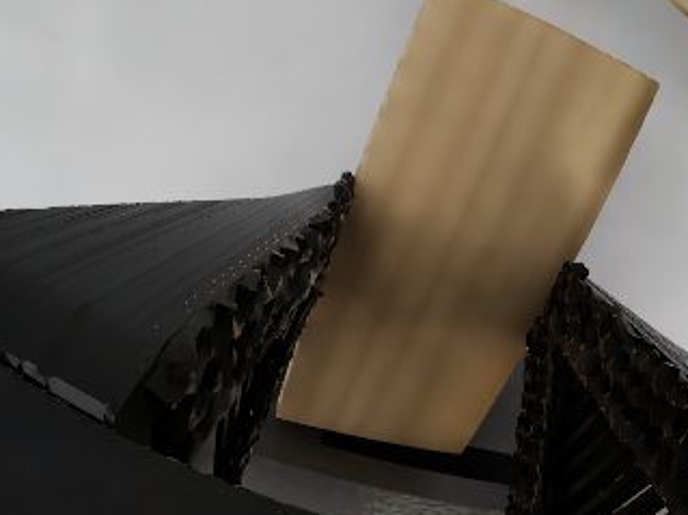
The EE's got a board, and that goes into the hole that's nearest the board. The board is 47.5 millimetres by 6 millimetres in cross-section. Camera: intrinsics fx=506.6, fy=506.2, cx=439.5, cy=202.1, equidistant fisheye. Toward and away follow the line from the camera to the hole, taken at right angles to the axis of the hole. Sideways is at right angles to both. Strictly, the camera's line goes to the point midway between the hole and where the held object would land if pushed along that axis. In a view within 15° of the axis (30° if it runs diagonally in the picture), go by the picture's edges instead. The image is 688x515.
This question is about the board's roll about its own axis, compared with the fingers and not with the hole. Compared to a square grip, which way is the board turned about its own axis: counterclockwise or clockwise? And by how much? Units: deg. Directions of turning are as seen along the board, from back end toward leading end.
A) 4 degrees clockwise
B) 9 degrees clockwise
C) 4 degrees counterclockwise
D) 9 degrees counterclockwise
D

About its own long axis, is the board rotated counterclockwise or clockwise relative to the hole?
Counterclockwise

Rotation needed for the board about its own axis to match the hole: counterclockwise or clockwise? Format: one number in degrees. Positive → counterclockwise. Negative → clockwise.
-5

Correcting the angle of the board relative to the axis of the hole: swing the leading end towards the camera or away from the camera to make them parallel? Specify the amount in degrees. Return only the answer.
12 degrees away

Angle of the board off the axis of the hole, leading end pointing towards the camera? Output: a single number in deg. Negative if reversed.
12

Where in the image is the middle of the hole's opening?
(422, 452)

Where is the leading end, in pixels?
(371, 431)

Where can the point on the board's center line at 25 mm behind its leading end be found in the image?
(407, 357)

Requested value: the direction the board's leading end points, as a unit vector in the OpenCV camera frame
[-0.38, 0.88, 0.28]

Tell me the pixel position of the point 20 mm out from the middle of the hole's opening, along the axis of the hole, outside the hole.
(455, 412)

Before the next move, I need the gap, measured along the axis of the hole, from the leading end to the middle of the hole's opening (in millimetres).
1.6

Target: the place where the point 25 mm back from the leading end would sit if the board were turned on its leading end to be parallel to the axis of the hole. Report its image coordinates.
(406, 375)

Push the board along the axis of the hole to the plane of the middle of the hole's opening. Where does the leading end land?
(369, 435)

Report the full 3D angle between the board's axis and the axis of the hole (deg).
13
